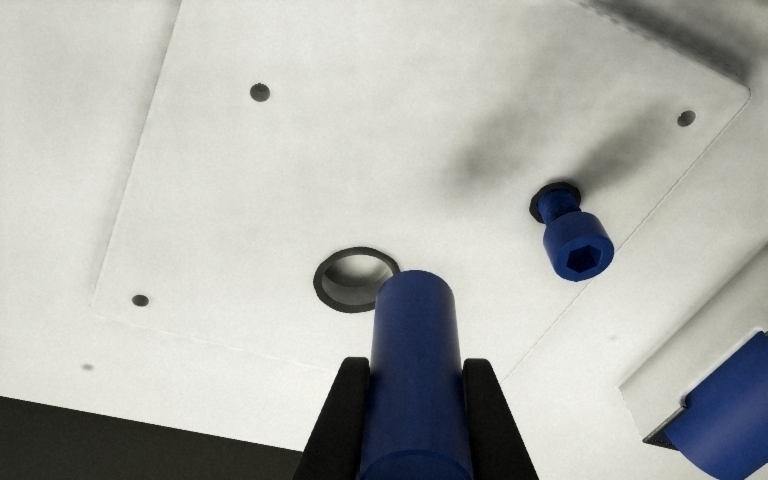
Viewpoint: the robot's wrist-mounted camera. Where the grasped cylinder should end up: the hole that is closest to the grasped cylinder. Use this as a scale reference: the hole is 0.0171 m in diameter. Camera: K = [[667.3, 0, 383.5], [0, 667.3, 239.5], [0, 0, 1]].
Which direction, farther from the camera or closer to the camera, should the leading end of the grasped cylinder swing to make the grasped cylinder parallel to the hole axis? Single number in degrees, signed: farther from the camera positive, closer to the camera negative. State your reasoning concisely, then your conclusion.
If it were straight, the grasped cylinder would be seen about 45° from end-on
It's seen about 32° from end-on
Its back end leans 45 - 32 = 13° closer to the camera, so its leading end points farther from the camera
=> -13

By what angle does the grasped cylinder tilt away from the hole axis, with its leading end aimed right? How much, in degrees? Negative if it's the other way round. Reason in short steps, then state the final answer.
Leading end at (415, 303)
30 mm back along its center line: (415, 401)
If it were straight, that would be at (439, 427)
The difference has a component of 20.3 px left
At about 5.98 px/mm, that's 20.3 / 5.98 = 3.4 mm
Its back end leans asin(3.4 / 30) = 7° that way, so its leading end points right
=> 7

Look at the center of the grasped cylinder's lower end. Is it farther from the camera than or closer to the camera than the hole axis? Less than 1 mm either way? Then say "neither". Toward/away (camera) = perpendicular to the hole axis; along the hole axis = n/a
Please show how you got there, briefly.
Leading end at (415, 303), hole at (357, 282)
Gap along the axis ≈ 20.6 mm
Pushed straight in, it lands at (402, 239)
Its miss has a component of 35.7 px closer to the camera
Scale that way ≈ 3.21 px/mm
Offset = 35.7 / 3.21 = 11.1 mm
=> closer

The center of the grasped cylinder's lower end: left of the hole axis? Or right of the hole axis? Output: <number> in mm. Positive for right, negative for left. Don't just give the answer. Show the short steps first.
Leading end at (415, 303), hole at (357, 282)
Gap along the axis ≈ 20.6 mm
Pushed straight in, it lands at (402, 239)
Its miss has a component of 50.6 px right
Scale that way ≈ 4.28 px/mm
Offset = 50.6 / 4.28 = 11.8 mm
=> 11.8
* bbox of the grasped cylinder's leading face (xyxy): [375, 268, 454, 335]
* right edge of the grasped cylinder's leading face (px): (454, 299)
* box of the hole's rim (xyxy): [322, 254, 393, 307]
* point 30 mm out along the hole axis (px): (368, 381)
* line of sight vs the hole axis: 43°
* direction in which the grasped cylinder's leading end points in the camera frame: [0.04, -0.46, 0.89]
